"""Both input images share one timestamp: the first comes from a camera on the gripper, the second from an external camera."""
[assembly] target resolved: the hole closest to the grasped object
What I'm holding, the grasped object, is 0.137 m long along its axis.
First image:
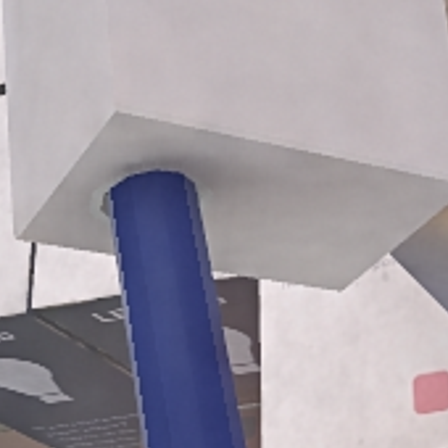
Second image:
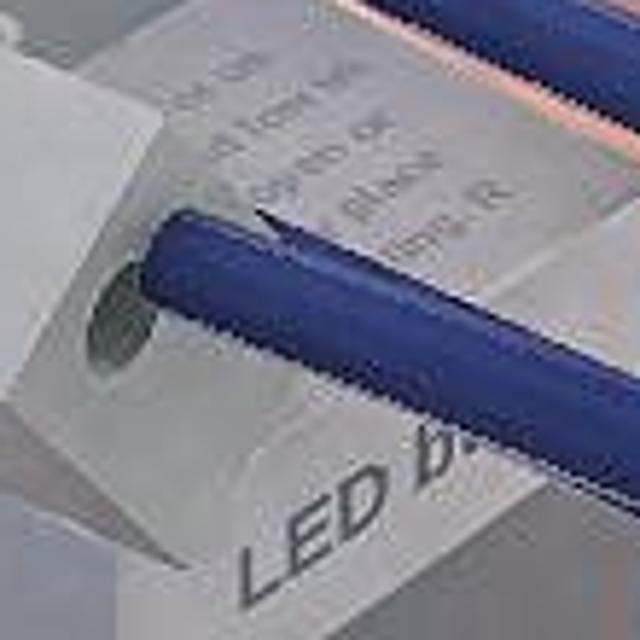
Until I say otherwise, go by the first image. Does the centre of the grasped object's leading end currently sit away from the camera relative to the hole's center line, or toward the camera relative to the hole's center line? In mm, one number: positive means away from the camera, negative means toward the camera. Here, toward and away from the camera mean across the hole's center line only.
-5
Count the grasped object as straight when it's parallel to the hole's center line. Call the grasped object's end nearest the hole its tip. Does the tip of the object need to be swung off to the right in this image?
Yes.
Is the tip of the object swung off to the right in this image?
No.
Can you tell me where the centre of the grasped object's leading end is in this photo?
[151, 193]
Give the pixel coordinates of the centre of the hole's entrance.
[151, 202]
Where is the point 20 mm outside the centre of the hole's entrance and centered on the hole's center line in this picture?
[167, 402]
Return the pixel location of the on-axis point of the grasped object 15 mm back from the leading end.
[177, 346]
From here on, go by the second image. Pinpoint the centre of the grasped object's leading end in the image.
[169, 257]
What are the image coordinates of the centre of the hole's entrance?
[124, 317]
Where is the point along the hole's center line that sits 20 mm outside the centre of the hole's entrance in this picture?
[347, 413]
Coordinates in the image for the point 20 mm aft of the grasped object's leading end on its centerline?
[404, 350]
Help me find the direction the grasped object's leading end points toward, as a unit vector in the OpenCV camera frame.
[-0.90, -0.31, 0.30]
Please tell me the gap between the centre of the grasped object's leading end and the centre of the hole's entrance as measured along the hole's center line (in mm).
2
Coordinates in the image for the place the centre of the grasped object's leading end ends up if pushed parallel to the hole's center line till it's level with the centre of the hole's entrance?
[145, 247]
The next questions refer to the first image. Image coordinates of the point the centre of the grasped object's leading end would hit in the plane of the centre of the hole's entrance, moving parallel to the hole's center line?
[149, 172]
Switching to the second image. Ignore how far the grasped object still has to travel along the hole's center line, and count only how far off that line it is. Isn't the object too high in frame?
Yes
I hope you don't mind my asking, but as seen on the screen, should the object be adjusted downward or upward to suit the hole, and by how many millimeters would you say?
Downward, 5 mm
